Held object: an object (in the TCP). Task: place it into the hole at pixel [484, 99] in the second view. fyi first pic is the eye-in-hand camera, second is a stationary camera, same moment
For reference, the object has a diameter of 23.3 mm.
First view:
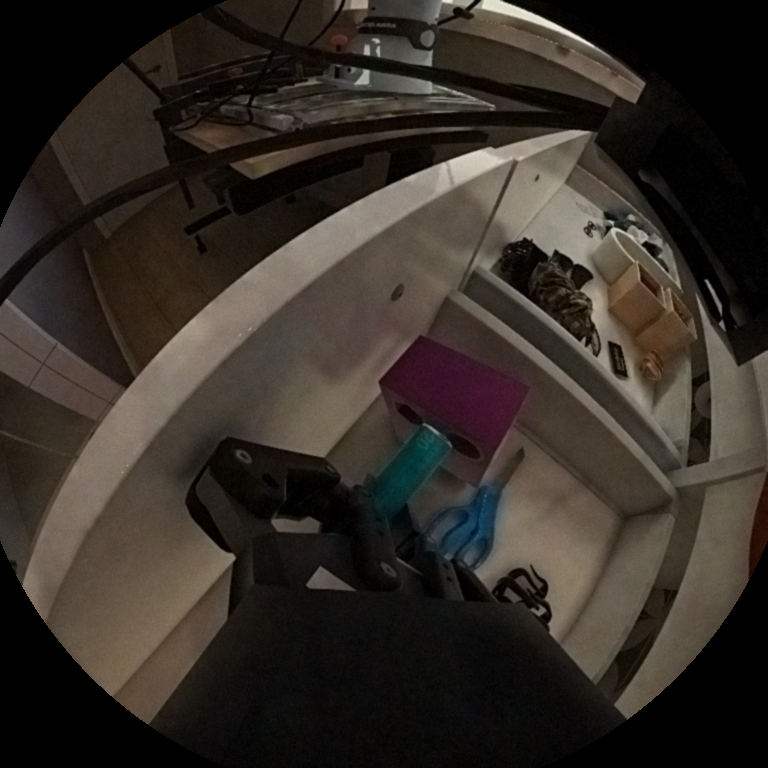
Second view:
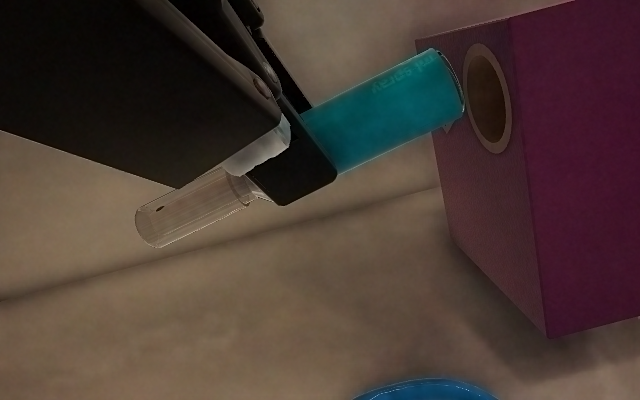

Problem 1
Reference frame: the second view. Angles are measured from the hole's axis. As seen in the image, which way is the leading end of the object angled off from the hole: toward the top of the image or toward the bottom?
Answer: top

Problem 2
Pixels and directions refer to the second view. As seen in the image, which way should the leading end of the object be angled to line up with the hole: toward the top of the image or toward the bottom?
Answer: bottom

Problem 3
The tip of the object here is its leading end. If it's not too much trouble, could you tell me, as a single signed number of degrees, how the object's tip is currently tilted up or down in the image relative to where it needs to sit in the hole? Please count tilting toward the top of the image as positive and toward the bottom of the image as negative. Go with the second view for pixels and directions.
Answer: +11°

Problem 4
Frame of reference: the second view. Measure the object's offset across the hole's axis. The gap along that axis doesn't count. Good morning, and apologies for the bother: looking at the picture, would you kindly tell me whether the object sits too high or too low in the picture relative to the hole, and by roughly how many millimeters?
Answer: Too high, by 8 mm

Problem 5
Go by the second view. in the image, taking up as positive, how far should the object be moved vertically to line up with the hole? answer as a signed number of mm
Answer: -8 mm

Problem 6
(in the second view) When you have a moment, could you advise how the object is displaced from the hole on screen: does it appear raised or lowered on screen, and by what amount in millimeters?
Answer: Raised, 8 mm

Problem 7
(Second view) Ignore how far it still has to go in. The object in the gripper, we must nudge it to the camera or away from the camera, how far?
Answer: To the camera, 14 mm.

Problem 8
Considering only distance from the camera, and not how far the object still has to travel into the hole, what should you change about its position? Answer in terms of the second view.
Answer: Move it closer to the camera

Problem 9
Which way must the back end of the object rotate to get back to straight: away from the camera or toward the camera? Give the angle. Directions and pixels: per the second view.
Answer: Toward the camera, 8°

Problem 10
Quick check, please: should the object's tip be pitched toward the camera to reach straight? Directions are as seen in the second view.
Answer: No
